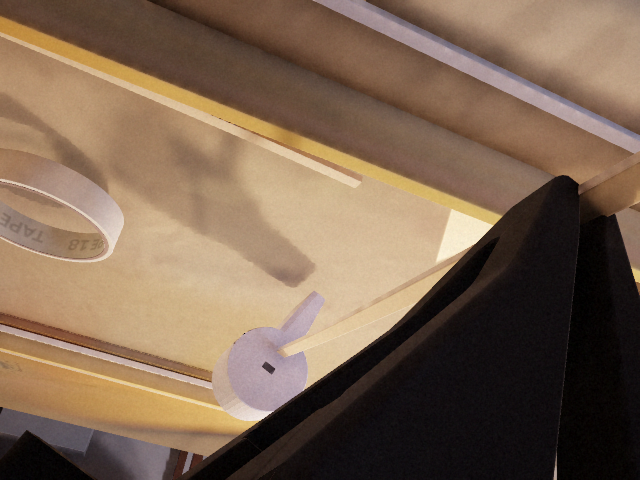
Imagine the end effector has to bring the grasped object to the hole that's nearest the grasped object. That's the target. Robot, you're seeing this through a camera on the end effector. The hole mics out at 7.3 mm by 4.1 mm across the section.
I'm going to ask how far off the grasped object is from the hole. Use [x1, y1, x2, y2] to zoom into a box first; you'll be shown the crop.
[230, 300, 330, 400]
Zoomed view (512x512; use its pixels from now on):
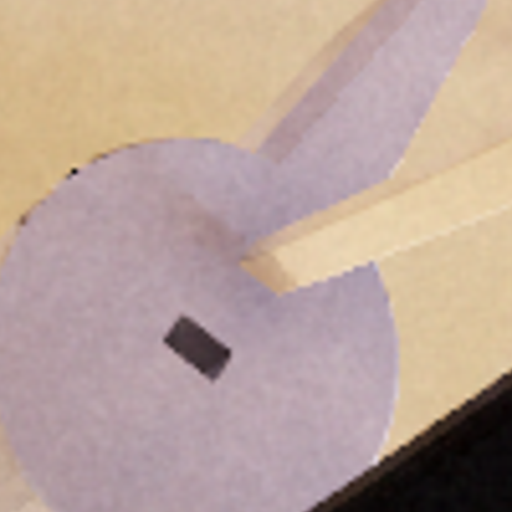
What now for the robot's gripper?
Tilt the grasped object's rear end 7° right and 8° up in the image, pivoting on its leading end. Shift the grasped object 6.5 mm left and 8.7 mm down in the image. Then slide it straight in.
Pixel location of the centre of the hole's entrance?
(198, 347)
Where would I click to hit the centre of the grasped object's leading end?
(266, 268)
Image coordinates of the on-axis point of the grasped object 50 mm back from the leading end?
(373, 215)
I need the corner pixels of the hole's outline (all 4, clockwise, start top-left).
(182, 312), (234, 353), (214, 383), (161, 341)
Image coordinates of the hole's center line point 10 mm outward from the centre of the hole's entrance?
(227, 327)
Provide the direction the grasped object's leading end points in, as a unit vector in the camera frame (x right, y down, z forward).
[-0.26, 0.28, 0.92]
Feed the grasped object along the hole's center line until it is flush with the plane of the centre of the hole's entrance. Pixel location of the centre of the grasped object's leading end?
(257, 274)
